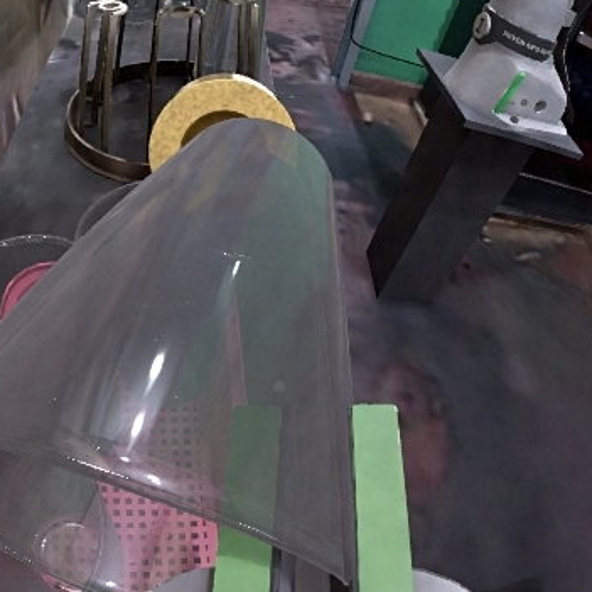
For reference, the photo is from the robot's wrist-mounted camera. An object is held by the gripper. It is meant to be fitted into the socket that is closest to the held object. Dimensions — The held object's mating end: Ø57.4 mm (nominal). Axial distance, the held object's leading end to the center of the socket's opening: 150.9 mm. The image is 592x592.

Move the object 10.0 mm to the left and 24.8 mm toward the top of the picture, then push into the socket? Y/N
No. That move goes the wrong way. Tilt the object's back end 15.0° to the right and 7.3° toward the top of the picture, pivoting on its leading end. Move the object 10.0 mm to the left and 24.8 mm toward the bottom of the picture. Then push it straight in.
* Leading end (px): (253, 192)
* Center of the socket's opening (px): (223, 153)
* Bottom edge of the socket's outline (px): (226, 195)
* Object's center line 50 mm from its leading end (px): (216, 284)
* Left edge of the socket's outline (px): (179, 157)
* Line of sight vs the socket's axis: 14.4°
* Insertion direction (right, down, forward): [-0.16, -0.51, 0.84]
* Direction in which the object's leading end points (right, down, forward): [0.10, -0.62, 0.78]
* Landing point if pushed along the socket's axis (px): (237, 115)
